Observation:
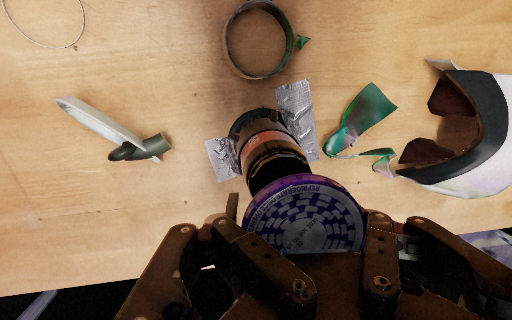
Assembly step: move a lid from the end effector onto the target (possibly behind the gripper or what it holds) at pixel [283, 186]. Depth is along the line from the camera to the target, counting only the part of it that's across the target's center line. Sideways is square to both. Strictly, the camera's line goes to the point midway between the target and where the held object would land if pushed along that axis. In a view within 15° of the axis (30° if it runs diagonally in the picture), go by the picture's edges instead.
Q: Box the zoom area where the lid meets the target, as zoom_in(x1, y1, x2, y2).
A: zoom_in(190, 90, 410, 310)
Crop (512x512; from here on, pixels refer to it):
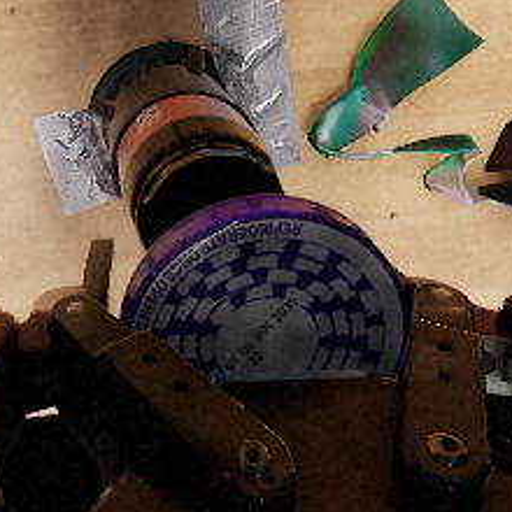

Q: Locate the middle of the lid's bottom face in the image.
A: (257, 323)

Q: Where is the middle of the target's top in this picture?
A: (217, 224)

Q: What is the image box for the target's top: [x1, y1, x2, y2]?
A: [143, 154, 288, 286]

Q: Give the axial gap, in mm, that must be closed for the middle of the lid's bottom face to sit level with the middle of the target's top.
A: 74.3 mm

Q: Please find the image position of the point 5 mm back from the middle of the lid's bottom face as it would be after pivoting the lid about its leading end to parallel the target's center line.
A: (263, 337)

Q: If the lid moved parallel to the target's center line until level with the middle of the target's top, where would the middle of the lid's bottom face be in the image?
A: (199, 193)

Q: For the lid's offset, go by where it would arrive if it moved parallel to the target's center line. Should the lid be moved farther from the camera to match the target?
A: Yes

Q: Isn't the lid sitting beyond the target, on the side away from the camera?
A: No

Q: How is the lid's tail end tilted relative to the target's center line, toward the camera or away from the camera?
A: Toward

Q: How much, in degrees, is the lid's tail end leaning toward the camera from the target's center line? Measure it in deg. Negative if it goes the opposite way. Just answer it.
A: +6.3
